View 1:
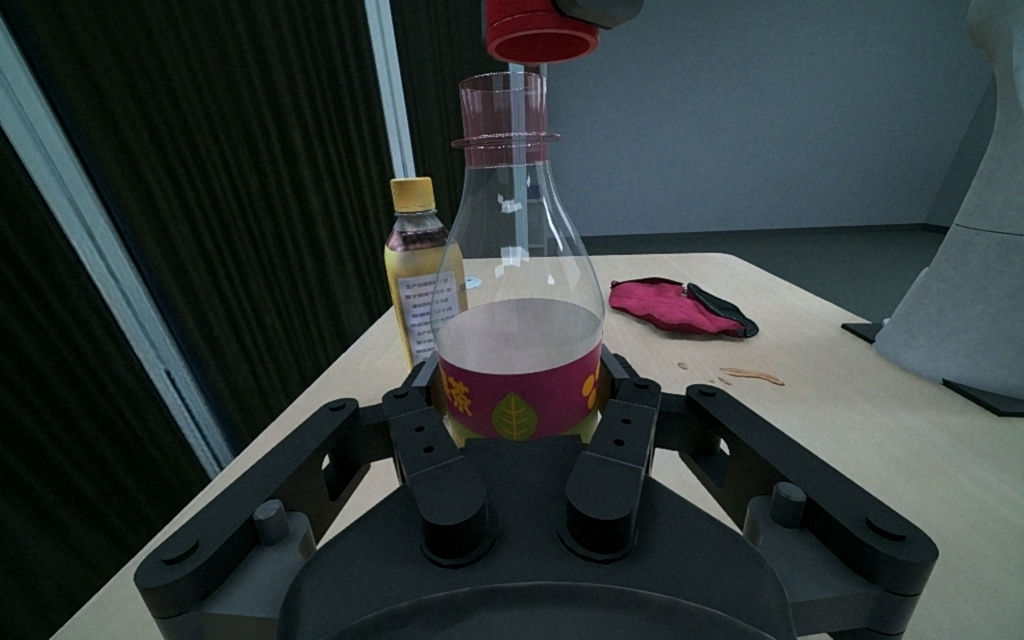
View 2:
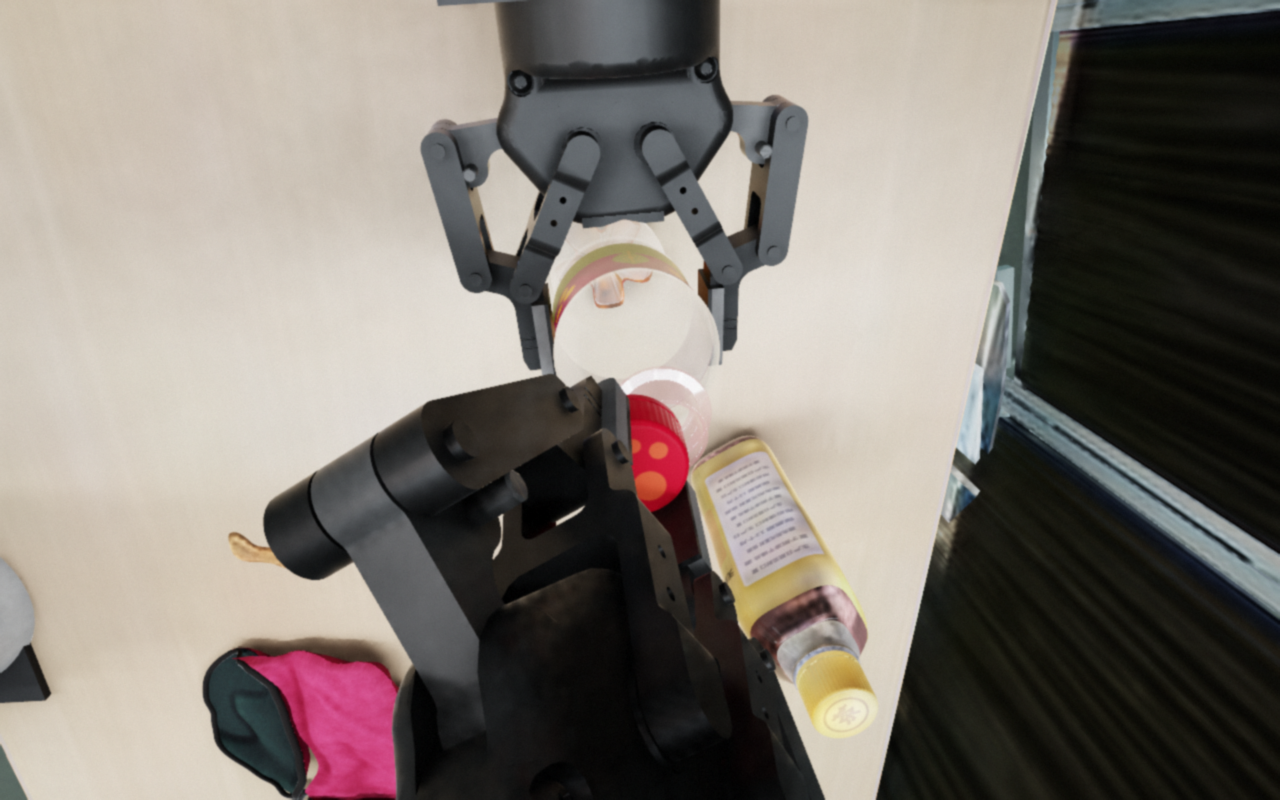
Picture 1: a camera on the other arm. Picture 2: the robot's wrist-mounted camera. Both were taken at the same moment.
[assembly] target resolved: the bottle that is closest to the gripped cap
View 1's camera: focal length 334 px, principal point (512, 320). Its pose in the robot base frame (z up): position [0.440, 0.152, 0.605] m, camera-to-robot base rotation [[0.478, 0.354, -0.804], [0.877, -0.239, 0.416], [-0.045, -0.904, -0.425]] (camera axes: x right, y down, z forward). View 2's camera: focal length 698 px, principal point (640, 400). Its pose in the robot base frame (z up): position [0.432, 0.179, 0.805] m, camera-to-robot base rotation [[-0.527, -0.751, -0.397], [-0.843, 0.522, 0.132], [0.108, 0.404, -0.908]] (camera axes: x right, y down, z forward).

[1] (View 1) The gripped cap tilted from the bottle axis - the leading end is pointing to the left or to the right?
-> left
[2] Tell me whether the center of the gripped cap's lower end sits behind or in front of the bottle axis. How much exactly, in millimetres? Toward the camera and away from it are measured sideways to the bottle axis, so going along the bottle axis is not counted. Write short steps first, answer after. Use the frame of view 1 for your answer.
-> View 1: leading end at (542, 49), bottle at (502, 82)
View 2: leading end at (630, 442), bottle at (666, 438)
Let g be the gap along the axis, d the offset away from view 1's camera, and s the offset to the right in view 1
s ≈ 11.0 mm
In view 1 it looks 6.7 mm out along the axis: 0.98 g - 0.18 d + 0.01 s = 6.7
In view 2 it looks -2.1 mm out along the axis: 0.48 g + 0.85 d - 0.23 s = -2.1
Solving: g = 6.2 mm, d = -3.0 mm
So: 3.0 mm in front
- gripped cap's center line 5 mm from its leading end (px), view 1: (542, 25)
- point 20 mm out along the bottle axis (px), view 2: (677, 473)
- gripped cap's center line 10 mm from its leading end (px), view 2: (633, 459)
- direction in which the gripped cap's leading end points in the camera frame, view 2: [-0.08, -0.41, 0.91]
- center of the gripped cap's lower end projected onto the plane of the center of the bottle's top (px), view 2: (628, 432)
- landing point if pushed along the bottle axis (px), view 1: (542, 77)
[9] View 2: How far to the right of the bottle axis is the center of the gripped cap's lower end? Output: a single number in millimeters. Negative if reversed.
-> -10.2
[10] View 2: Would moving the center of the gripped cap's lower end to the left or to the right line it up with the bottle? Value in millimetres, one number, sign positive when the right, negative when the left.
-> 10.2
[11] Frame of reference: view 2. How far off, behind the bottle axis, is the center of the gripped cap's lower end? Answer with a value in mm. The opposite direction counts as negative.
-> -5.2
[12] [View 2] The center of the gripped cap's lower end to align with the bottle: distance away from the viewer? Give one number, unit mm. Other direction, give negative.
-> 5.2
